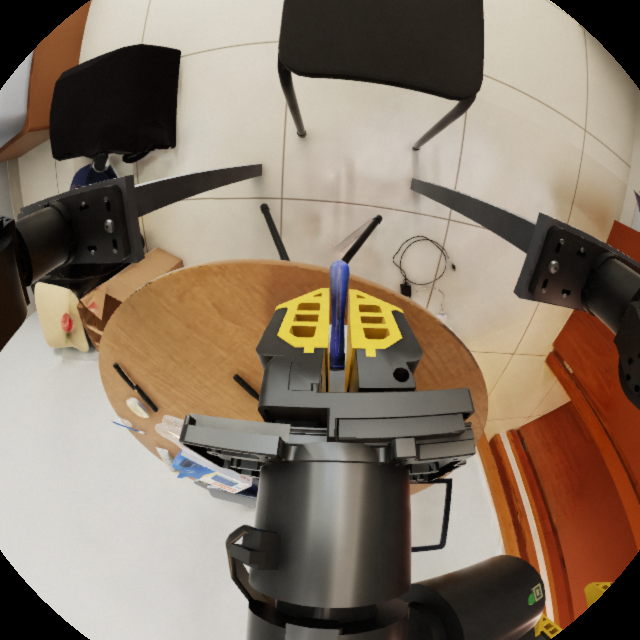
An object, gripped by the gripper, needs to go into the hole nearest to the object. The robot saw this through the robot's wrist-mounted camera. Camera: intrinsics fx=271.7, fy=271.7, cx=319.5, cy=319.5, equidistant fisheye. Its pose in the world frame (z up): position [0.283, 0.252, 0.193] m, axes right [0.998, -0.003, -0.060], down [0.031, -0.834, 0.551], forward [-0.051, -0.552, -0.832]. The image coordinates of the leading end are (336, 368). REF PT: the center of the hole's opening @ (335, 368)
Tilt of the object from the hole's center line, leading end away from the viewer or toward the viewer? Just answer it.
away
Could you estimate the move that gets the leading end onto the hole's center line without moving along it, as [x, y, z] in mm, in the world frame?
[-0.5, 0.0, 0.1]
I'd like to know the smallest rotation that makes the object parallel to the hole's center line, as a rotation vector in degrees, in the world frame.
[-2, 0, 0]
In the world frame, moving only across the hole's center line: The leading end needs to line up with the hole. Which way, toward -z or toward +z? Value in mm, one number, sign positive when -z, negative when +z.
-0.1
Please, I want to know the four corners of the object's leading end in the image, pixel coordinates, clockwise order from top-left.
(328, 366), (344, 366), (344, 369), (328, 369)
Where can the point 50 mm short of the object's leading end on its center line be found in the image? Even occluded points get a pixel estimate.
(338, 308)
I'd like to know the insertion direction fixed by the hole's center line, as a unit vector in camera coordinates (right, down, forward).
[0.00, 0.83, 0.55]
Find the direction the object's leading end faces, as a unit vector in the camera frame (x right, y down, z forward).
[0.01, 0.81, 0.58]
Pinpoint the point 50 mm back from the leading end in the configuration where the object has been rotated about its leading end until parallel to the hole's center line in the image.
(339, 306)
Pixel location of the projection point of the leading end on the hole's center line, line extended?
(335, 368)
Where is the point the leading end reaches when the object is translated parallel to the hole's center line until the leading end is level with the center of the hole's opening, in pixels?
(336, 368)
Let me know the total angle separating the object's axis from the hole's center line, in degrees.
2°
